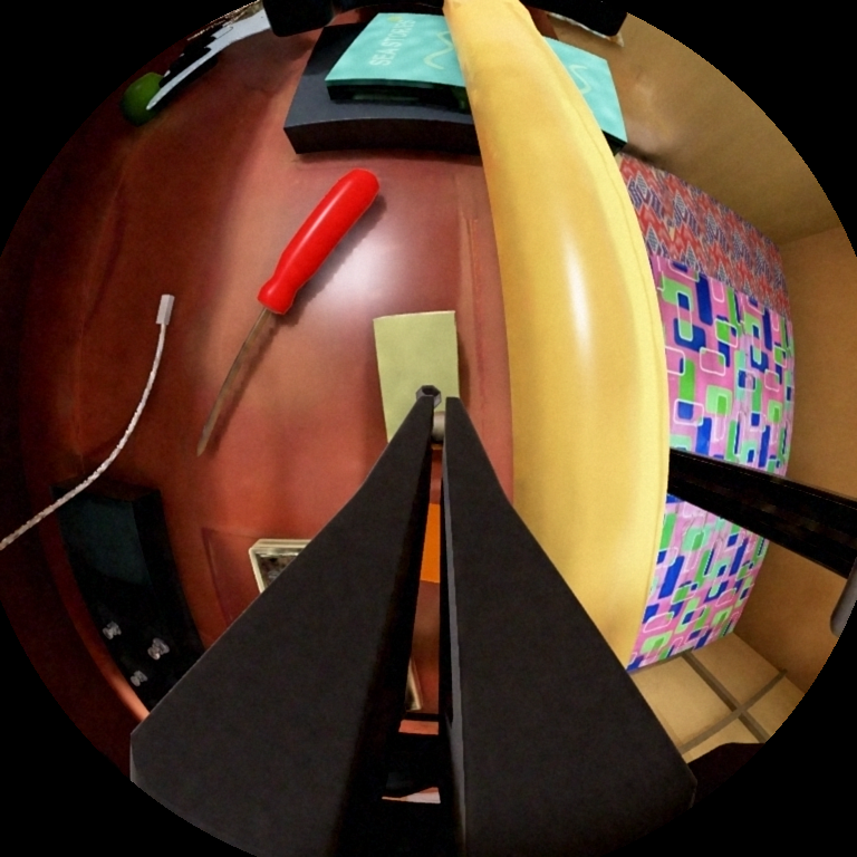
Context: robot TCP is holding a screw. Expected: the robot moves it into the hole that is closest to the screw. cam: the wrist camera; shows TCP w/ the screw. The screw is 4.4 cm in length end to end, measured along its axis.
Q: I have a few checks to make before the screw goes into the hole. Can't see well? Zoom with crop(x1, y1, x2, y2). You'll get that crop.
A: crop(400, 350, 540, 490)
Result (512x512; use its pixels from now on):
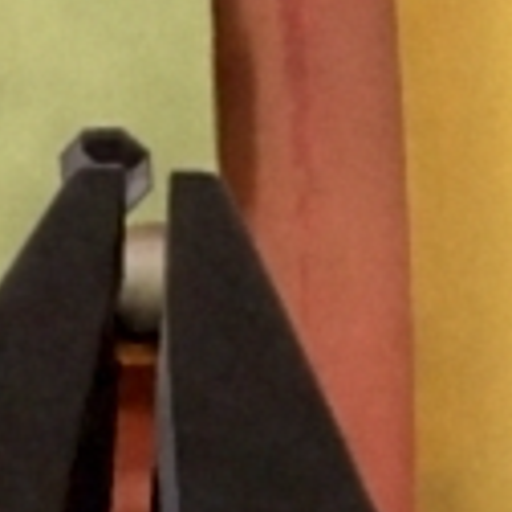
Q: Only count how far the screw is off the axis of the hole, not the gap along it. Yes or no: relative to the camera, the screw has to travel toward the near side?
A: No
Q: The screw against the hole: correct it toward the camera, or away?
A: away
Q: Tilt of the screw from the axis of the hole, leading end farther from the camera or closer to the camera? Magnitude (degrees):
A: Farther, 17.1°
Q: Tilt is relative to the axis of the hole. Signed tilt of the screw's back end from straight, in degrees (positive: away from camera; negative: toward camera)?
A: -17.1°
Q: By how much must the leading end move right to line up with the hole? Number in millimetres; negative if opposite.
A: -6
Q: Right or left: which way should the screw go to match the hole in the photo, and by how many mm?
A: Left, 6 mm
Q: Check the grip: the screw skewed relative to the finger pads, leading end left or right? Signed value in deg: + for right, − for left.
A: 0.3
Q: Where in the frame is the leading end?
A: (149, 264)
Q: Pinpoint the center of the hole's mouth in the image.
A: (105, 172)
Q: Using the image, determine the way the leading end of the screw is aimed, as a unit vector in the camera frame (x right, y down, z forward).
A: [0.05, -0.11, 0.99]
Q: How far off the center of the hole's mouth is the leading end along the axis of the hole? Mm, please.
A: 30 mm
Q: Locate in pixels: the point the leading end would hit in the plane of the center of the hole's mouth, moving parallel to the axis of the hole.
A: (163, 164)
